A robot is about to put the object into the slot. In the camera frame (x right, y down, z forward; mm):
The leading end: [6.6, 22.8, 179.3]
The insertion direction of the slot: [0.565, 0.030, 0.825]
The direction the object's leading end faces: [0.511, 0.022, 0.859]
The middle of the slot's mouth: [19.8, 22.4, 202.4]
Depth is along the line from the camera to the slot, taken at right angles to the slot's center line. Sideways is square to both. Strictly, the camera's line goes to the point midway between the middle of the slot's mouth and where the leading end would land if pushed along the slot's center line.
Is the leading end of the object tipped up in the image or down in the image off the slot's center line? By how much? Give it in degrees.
up, 1.1 degrees
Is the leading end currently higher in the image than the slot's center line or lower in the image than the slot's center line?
lower
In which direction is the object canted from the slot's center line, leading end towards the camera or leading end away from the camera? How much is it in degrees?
away, 3.5 degrees
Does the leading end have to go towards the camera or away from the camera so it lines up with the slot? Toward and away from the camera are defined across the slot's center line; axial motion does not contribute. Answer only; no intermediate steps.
away
